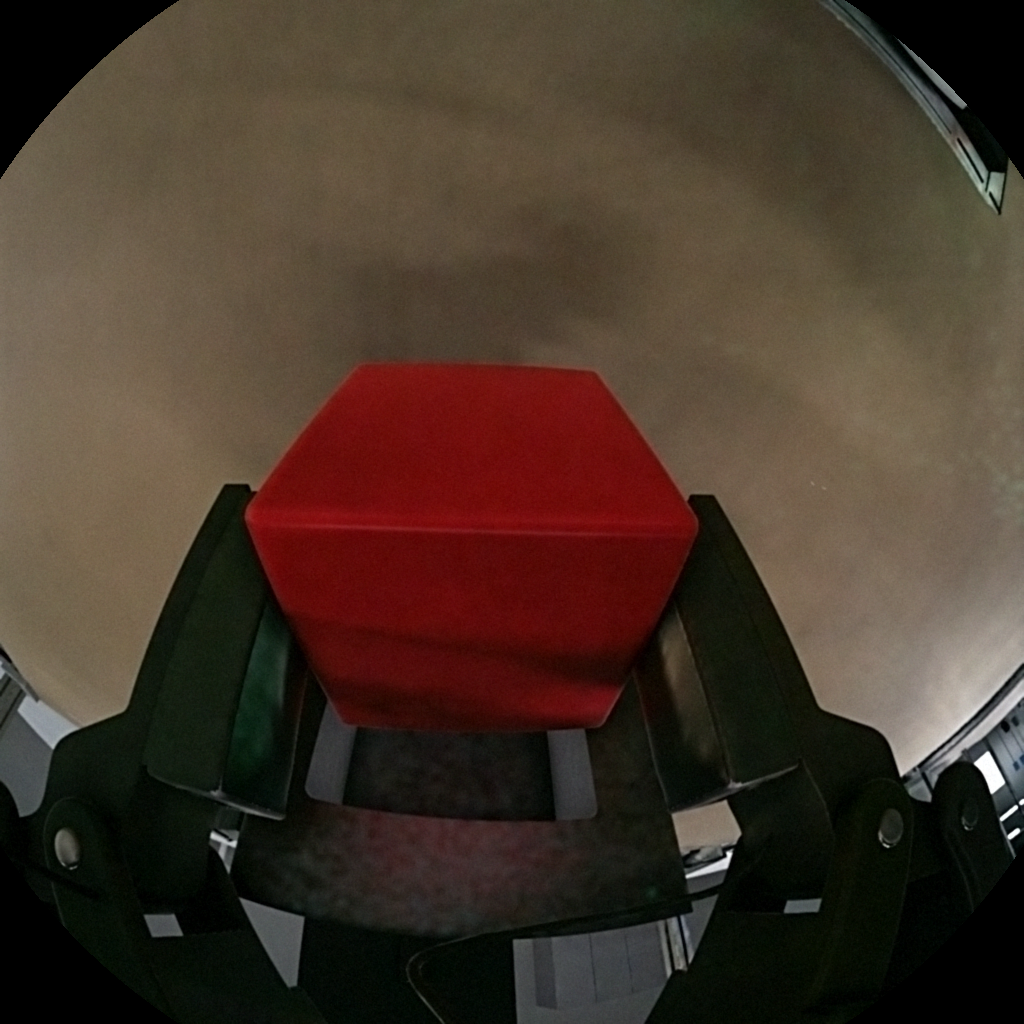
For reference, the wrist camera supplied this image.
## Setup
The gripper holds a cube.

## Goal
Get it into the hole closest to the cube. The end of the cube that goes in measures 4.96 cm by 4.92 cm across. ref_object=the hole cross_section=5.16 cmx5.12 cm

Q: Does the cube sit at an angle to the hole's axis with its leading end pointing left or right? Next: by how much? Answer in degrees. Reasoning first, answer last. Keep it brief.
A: Leading end at (471,631)
50 mm back along its center line: (474,410)
If it were straight, that would be at (501,403)
The difference has a component of 26.2 px left
At about 6.84 px/mm, that's 26.2 / 6.84 = 3.8 mm
Its rear end leans asin(3.8 / 50) = 4° that way, so its leading end points right
=> Right, 4 degrees

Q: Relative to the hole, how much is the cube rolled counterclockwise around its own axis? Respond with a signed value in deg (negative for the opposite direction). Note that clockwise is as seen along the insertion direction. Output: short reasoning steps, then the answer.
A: Across its leading end, its midline runs from (360,627) to (583,629)
Matched to the hole, that would run from (361,624) to (583,632)
So it's rolled about 2° counterclockwise
=> 2

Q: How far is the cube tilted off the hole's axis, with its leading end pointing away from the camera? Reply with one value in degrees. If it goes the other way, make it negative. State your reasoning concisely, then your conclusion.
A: If it were straight, the cube would be seen about 42° from end-on
It's seen about 37° from end-on
Its rear end leans 42 - 37 = 5° closer to the camera, so its leading end points farther from the camera
=> 5

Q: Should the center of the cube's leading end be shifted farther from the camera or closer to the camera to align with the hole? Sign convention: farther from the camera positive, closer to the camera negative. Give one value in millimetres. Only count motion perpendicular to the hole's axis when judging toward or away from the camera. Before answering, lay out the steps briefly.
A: Leading end at (471,631), hole at (456,697)
Gap along the axis ≈ 4.9 mm
Pushed straight in, it lands at (470,645)
Its miss has a component of 53.6 px farther from the camera
Scale that way ≈ 3.72 px/mm
Offset = 53.6 / 3.72 = 14.4 mm
=> -14.4

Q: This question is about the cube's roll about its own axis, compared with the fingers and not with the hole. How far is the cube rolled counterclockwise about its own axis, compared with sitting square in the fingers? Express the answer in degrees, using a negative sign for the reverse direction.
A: -1
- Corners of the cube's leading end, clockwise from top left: (379,552), (566,555), (603,729), (340,728)
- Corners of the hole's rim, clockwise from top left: (360,596), (565,616), (598,817), (302,796)
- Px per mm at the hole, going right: 5.0
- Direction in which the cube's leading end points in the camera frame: [-0.07, 0.80, 0.60]
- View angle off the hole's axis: 32 degrees
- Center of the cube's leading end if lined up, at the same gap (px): (457,684)
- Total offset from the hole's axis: 14.5 mm
